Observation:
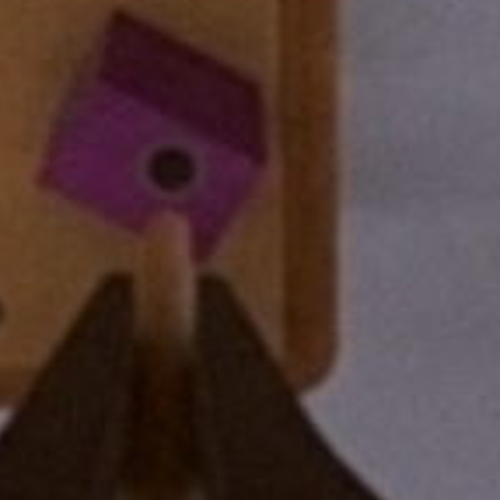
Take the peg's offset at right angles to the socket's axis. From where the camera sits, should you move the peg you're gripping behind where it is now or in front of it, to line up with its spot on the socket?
Behind
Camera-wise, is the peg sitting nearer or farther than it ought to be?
nearer
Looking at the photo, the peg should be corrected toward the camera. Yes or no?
No
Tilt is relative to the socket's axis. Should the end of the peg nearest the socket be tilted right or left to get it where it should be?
right
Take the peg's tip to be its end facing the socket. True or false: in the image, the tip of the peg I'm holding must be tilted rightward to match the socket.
True
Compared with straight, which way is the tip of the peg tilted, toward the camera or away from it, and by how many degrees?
Toward the camera, 5°
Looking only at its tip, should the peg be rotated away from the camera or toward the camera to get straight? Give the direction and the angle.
Away from the camera, 5°
